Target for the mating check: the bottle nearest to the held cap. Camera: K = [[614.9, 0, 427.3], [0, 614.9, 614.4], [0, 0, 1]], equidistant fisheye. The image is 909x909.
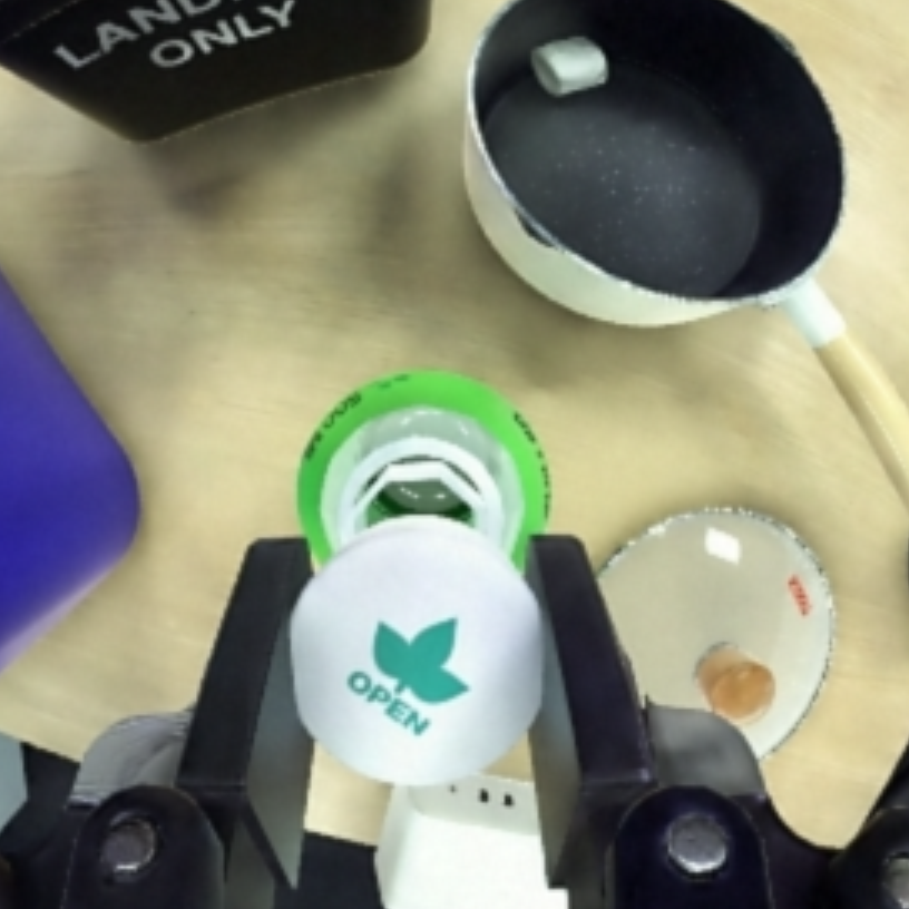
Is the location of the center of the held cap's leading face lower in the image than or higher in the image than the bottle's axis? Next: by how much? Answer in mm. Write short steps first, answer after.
Leading end at [420, 622], bottle at [417, 541]
Gap along the axis ≈ 18.2 mm
Pushed straight on, it lands at [422, 586]
Its miss has a component of 44.8 px toward the bottom of the picture
Scale that way ≈ 5.84 px/mm
Offset = 44.8 / 5.84 = 7.7 mm
Answer: lower, 7.7 mm
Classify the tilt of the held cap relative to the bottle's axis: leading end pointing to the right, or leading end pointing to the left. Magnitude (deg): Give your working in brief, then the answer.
Leading end at [420, 622]
20 mm back along its center line: [416, 664]
If it were straight, that would be at [415, 683]
The difference has a component of 0.4 px to the right
At about 9.2 px/mm, that's 0.4 / 9.2 = 0.0 mm
Its rear end leans asin(0.0 / 20) = 0° that way
Answer: 0°
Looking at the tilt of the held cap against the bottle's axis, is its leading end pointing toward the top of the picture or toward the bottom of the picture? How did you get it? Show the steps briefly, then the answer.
Leading end at [420, 622]
20 mm back along its center line: [416, 664]
If it were straight, that would be at [415, 683]
The difference has a component of 18.7 px toward the top of the picture
At about 8.38 px/mm, that's 18.7 / 8.38 = 2.2 mm
Its rear end leans asin(2.2 / 20) = 6° that way, so its leading end points toward the bottom of the picture
Answer: down
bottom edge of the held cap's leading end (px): [420, 721]
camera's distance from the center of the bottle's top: 10.1 cm
